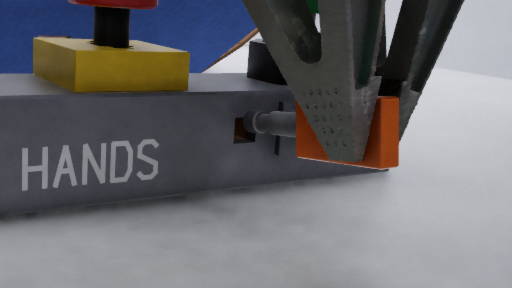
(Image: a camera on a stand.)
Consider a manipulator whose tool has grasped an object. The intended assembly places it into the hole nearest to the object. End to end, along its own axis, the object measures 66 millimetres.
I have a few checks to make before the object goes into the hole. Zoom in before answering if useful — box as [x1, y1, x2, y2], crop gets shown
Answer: [220, 80, 320, 180]
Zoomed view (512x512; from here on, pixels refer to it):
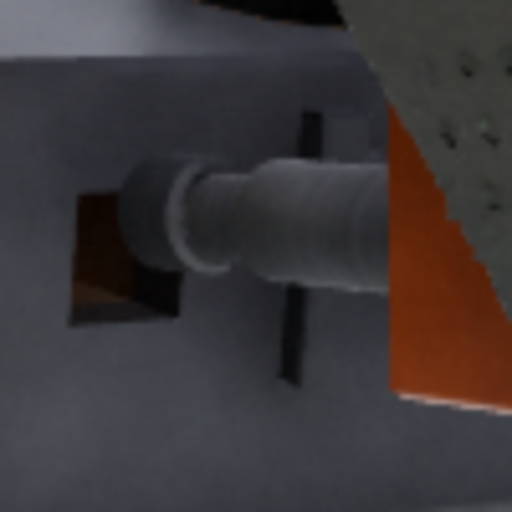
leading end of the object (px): (160, 210)
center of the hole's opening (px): (129, 256)
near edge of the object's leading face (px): (114, 193)
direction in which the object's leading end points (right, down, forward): [-0.59, -0.08, 0.80]
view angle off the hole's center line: 37°
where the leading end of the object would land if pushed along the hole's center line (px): (129, 199)
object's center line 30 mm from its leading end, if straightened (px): (434, 305)

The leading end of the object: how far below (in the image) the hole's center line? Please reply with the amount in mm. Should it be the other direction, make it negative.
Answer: -3.8

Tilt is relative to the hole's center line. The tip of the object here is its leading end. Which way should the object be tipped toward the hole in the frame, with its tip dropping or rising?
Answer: rising

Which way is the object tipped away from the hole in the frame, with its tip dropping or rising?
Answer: dropping

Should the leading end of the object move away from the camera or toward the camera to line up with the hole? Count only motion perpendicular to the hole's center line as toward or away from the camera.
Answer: away
